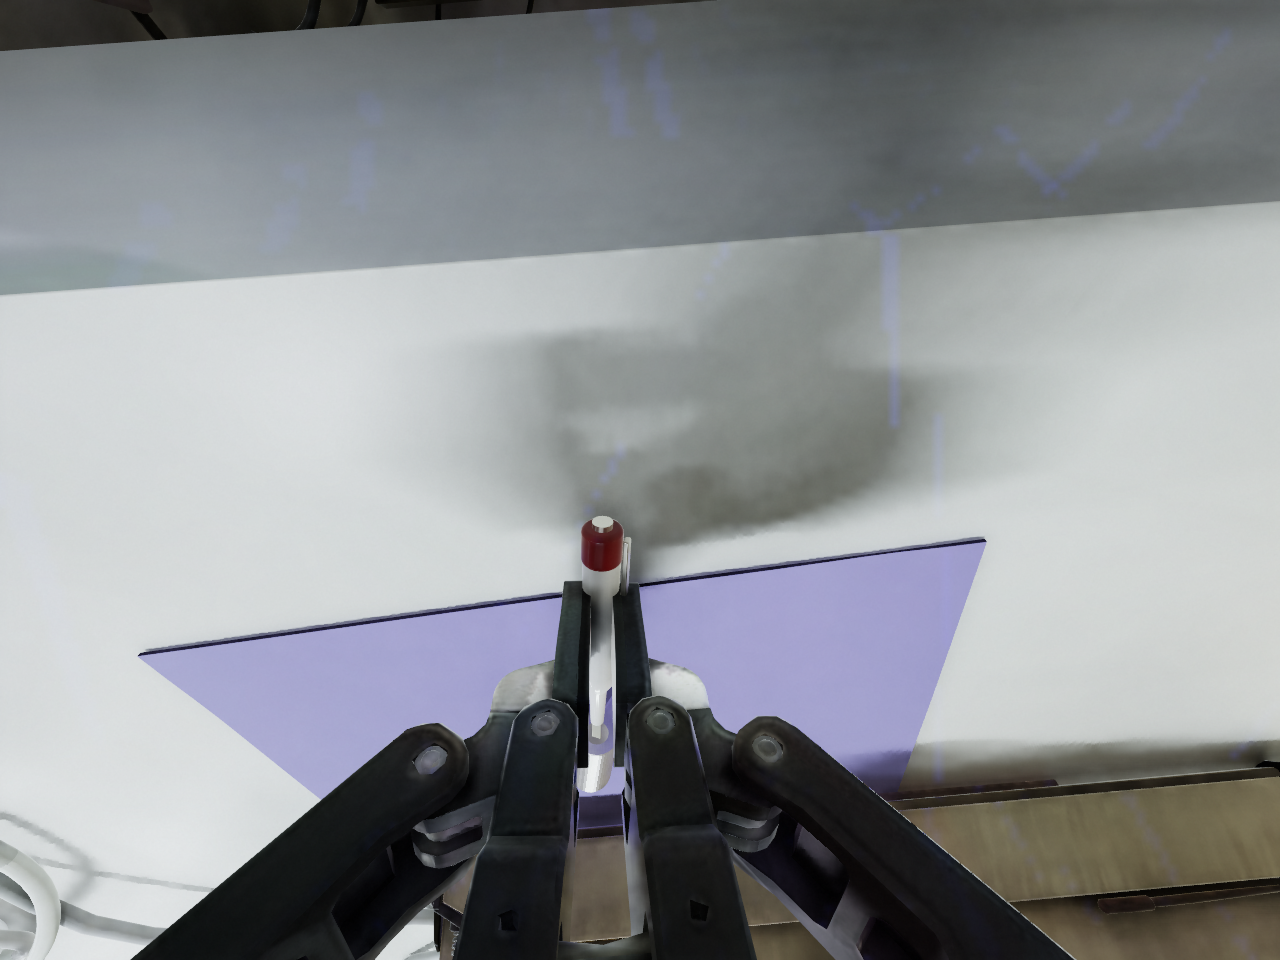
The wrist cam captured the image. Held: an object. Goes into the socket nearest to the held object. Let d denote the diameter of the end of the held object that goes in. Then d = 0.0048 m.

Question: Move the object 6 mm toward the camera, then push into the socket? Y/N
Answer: No. That move goes the wrong way. Tilt the object's tail end 4.7 degrees right and 6.9 degrees toward the camera, pivoting on its leading end. Move the object 6 mm away from the camera. Then slide it straight in.
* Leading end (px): x=596, y=736
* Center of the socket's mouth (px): x=597, y=732
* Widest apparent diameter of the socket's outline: 23 px
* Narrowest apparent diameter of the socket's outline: 23 px
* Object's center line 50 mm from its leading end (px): x=600, y=615
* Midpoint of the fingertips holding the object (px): x=600, y=609
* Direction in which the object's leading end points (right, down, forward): [-0.06, 0.88, 0.48]
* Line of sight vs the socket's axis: 27.4 degrees
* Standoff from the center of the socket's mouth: 9 mm
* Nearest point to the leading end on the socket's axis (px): x=599, y=717
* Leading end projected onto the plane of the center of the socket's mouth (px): x=594, y=750
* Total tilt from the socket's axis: 8.3 degrees
